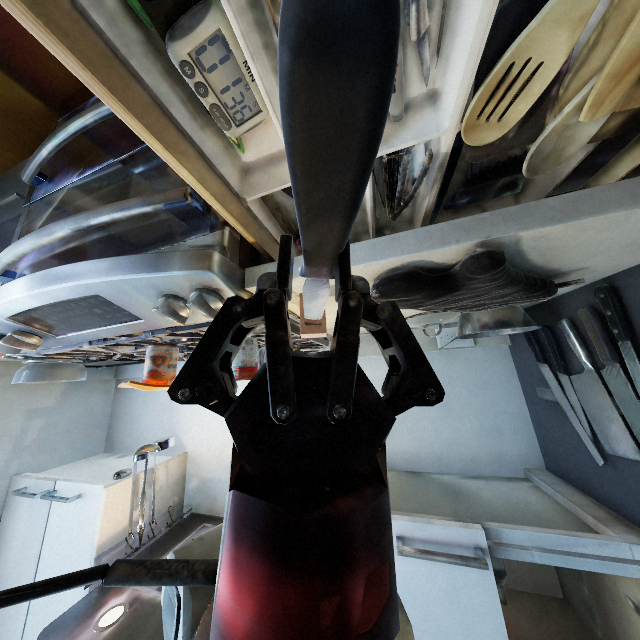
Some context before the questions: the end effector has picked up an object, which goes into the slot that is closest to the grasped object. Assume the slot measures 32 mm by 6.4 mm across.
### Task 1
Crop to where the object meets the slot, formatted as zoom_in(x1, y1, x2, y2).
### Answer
zoom_in(260, 250, 360, 350)
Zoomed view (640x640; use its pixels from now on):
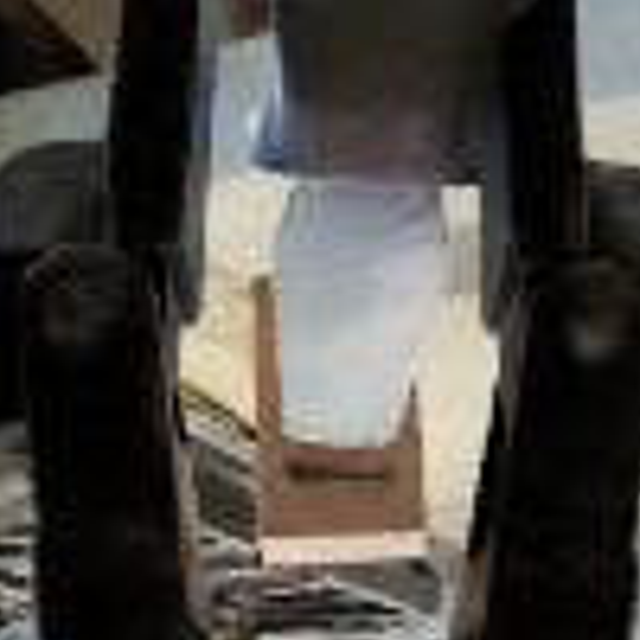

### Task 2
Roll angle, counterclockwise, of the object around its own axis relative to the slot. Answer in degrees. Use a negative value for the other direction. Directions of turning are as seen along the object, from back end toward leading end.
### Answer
-5.4

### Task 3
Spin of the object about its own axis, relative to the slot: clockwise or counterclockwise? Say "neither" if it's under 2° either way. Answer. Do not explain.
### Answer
clockwise

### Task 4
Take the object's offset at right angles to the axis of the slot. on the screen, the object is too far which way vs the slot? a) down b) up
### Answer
a

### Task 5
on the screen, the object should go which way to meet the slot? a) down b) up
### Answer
b

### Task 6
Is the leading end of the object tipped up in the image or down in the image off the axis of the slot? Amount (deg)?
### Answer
up, 0.9°
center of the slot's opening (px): (338, 470)
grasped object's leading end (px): (340, 443)
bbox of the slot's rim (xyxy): [281, 457, 394, 484]
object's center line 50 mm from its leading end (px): (344, 385)
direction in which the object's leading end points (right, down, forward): [-0.05, 0.24, 0.97]
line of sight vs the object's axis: 13.9°
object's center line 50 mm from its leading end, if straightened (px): (341, 381)
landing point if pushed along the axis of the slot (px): (339, 489)
